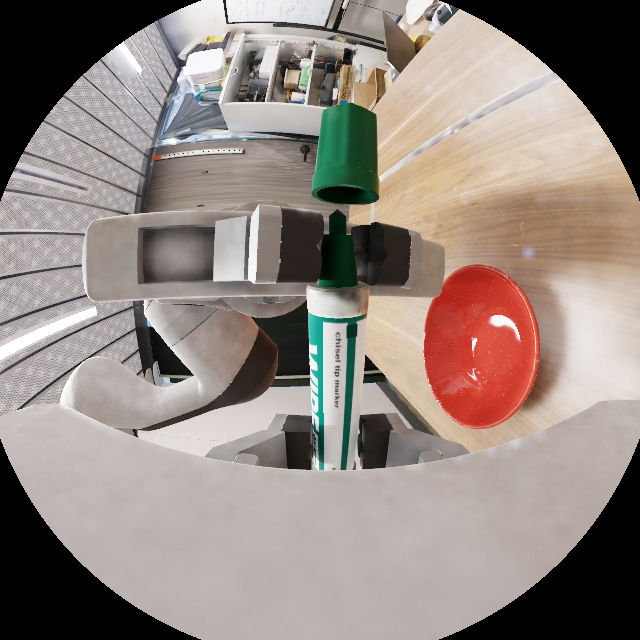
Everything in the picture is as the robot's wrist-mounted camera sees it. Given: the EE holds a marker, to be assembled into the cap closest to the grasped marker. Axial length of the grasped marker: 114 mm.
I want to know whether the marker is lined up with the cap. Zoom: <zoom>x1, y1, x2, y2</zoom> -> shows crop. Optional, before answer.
<zoom>210, 140, 410, 340</zoom>
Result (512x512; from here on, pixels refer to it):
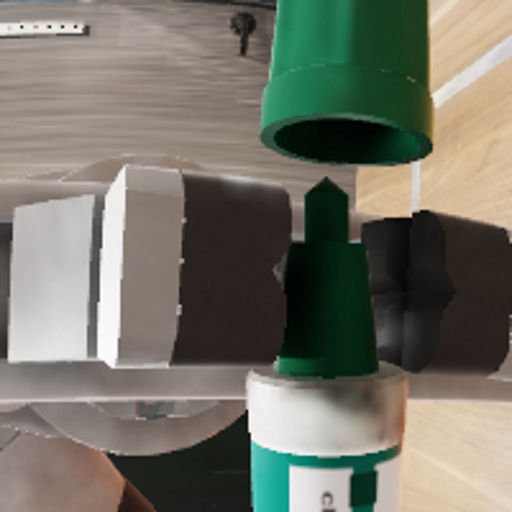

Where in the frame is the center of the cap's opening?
[346, 143]

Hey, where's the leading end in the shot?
[326, 176]

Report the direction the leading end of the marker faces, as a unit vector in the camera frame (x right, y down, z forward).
[-0.02, -0.95, -0.32]

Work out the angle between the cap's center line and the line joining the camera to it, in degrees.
72°

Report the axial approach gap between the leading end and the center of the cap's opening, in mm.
3.8 mm

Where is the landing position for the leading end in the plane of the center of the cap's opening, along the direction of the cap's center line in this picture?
[328, 142]

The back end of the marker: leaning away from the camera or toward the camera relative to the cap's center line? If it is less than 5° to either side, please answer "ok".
Away

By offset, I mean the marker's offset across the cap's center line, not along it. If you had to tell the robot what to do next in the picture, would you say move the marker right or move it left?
I'd say move it right.

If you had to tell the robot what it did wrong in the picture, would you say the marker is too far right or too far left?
I'd say it's too far left.

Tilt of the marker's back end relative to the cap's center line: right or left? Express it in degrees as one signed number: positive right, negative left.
+4

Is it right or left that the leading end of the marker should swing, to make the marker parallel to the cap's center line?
Right

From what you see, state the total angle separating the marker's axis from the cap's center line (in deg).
8°
